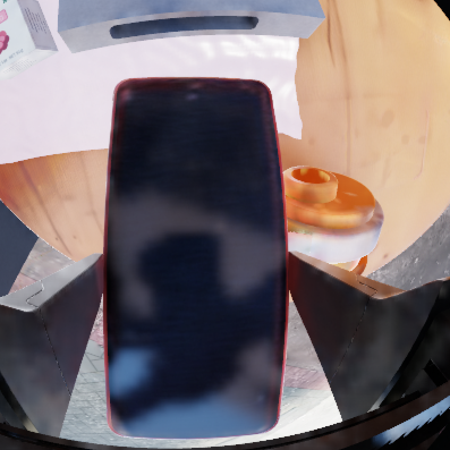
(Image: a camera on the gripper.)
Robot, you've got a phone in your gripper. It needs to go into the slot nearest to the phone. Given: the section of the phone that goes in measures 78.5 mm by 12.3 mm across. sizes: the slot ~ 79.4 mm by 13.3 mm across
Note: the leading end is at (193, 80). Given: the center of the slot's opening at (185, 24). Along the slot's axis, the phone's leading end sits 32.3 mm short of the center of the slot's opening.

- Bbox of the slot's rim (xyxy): [109, 15, 258, 38]
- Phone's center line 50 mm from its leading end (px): (196, 172)
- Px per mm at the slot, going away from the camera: 1.0
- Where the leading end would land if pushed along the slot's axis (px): (184, 29)
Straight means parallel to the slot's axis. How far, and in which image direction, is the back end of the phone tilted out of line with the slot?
5° to the left
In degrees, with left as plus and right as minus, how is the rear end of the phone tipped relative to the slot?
+5°
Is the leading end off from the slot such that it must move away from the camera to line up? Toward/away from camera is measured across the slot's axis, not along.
No
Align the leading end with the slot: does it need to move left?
No
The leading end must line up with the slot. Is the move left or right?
Right
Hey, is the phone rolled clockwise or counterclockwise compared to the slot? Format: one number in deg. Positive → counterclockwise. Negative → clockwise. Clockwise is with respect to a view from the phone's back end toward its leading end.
1
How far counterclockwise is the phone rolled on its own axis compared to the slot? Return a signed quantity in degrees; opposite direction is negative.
1
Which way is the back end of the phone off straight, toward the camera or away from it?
Toward the camera, by 14°.
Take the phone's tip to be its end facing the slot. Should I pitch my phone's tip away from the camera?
No.
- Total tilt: 15°
